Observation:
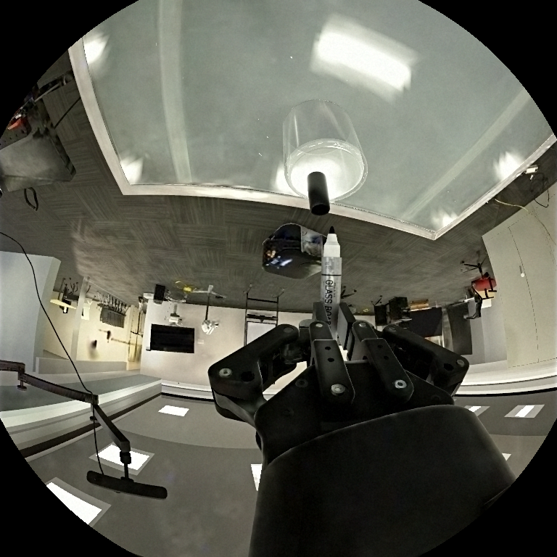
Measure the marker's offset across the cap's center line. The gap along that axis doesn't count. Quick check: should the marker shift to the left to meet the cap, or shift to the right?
It should shift to the left.
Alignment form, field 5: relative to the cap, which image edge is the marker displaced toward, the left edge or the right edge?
Right edge
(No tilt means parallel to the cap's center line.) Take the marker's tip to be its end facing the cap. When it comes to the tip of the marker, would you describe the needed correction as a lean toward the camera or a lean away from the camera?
Away
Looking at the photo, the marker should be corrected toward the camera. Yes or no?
Yes
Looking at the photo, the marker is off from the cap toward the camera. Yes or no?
No
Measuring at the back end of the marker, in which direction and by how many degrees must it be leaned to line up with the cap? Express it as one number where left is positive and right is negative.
-6°
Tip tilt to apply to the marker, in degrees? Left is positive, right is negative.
+6°
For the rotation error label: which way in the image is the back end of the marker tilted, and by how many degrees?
Left, 6°
